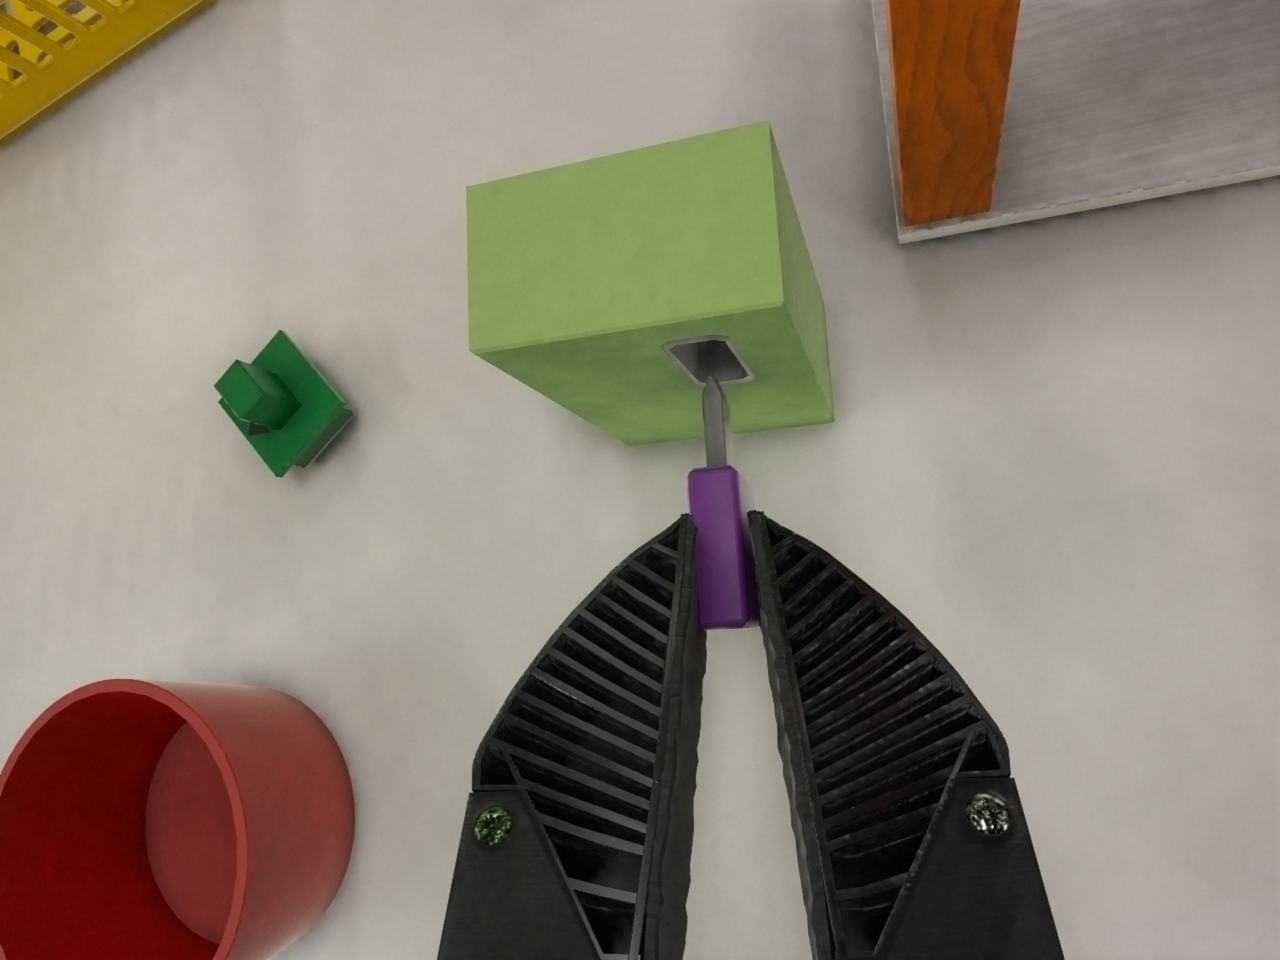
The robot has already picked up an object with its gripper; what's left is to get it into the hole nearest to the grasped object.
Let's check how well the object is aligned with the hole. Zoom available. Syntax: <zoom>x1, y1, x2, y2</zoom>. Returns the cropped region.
<zoom>470, 230, 910, 670</zoom>
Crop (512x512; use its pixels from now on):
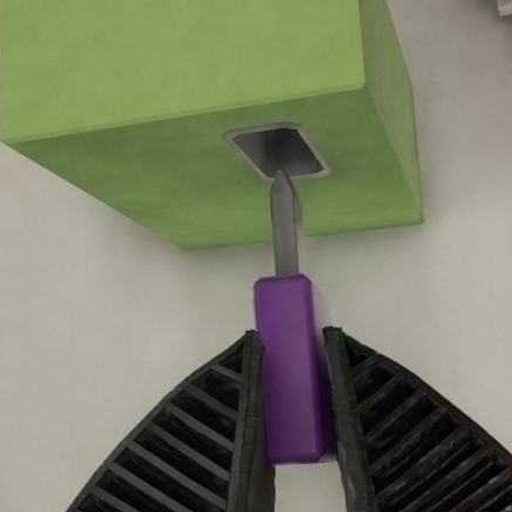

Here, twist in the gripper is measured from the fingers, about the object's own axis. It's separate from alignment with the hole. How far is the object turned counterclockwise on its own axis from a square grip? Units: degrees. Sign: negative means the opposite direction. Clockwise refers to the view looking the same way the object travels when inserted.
6

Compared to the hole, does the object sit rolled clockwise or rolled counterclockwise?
clockwise

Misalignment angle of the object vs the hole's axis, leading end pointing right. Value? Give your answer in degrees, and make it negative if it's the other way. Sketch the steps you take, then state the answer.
Leading end at (284, 174)
30 mm back along its center line: (298, 364)
If it were straight, that would be at (297, 364)
The difference has a component of 1.6 px right
At about 6.58 px/mm, that's 1.6 / 6.58 = 0.2 mm
Its tail end leans asin(0.2 / 30) = 0° that way
So: 0

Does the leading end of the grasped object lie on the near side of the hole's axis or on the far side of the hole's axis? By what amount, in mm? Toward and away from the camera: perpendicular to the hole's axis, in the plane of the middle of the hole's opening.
far side, 5.6 mm

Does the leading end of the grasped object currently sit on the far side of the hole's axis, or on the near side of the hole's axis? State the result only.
far side

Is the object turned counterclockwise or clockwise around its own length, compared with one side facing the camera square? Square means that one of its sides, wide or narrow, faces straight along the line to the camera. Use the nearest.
counterclockwise
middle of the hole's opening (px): (280, 155)
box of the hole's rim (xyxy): [228, 126, 326, 179]
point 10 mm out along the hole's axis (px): (285, 218)
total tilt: 0°
